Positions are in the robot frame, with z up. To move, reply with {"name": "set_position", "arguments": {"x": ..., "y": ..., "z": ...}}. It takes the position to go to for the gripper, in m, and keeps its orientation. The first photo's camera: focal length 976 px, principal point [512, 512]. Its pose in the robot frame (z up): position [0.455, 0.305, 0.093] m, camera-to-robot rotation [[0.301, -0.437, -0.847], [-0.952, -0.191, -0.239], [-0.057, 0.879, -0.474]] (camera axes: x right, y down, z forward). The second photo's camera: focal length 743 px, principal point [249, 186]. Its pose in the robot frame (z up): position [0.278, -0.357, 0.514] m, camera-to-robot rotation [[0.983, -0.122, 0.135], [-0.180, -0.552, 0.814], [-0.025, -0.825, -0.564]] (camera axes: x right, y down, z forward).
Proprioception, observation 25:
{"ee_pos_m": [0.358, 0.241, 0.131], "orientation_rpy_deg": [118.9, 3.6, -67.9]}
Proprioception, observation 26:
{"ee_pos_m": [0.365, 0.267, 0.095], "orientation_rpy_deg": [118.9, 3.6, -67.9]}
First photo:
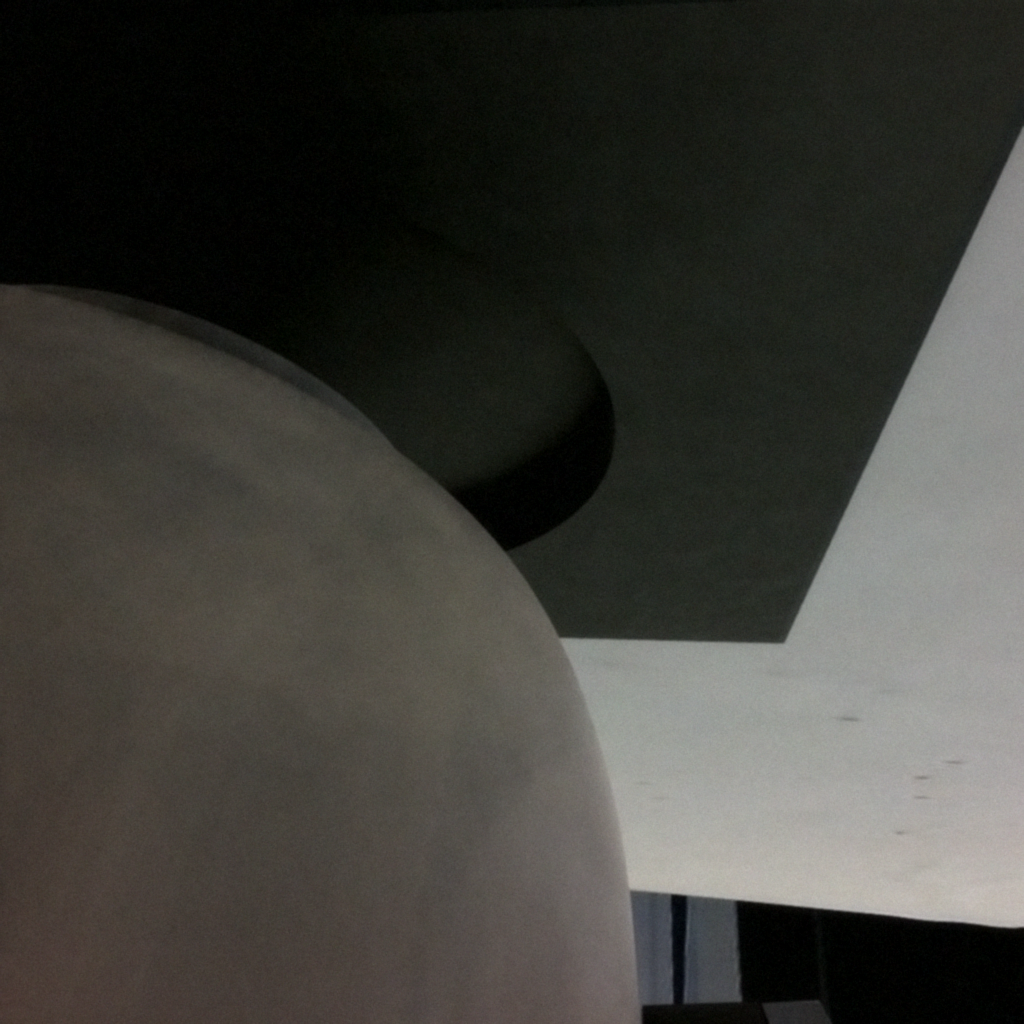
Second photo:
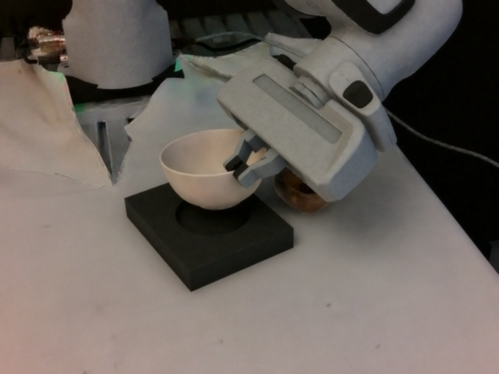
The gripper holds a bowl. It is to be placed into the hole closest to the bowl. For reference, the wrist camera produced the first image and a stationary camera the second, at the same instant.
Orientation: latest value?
[118.9, 3.6, -67.9]
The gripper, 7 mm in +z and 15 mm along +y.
{"name": "set_position", "arguments": {"x": 0.365, "y": 0.282, "z": 0.102}}
